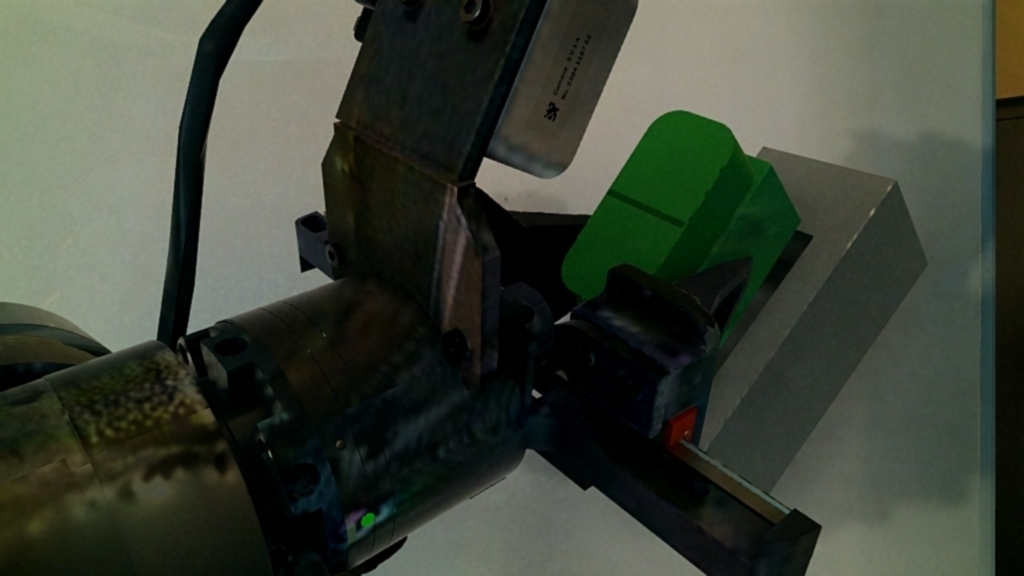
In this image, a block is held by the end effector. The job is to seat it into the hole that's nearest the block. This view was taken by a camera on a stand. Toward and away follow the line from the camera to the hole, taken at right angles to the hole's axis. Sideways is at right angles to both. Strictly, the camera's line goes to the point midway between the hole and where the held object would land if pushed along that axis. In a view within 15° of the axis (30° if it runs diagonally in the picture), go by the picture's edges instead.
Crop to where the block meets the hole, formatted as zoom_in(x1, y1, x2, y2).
zoom_in(590, 50, 1000, 460)
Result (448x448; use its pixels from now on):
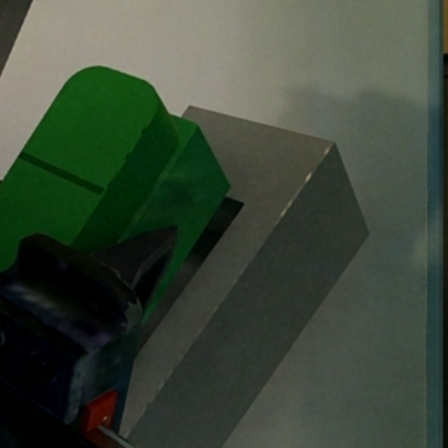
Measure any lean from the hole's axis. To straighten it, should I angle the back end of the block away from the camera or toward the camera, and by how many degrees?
Away from the camera, 11 degrees
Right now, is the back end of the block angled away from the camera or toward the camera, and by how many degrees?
Toward the camera, 11 degrees
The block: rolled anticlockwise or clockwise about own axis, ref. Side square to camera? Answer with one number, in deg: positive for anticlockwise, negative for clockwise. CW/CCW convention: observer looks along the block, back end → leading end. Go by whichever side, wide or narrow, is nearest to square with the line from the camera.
+19
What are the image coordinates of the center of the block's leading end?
(131, 253)
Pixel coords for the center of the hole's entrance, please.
(143, 268)
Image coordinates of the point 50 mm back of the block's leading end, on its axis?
(69, 184)
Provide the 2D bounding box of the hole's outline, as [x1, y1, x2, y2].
[47, 174, 245, 373]
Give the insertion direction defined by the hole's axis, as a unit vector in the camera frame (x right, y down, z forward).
[0.56, 0.50, 0.66]
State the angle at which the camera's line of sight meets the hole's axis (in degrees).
38 degrees
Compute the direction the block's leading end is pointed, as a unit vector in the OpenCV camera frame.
[0.52, 0.35, 0.78]
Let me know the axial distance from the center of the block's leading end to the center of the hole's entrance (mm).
8.9 mm
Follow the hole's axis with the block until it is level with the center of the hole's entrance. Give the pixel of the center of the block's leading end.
(142, 267)
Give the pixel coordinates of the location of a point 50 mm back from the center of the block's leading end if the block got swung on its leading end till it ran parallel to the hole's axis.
(58, 156)
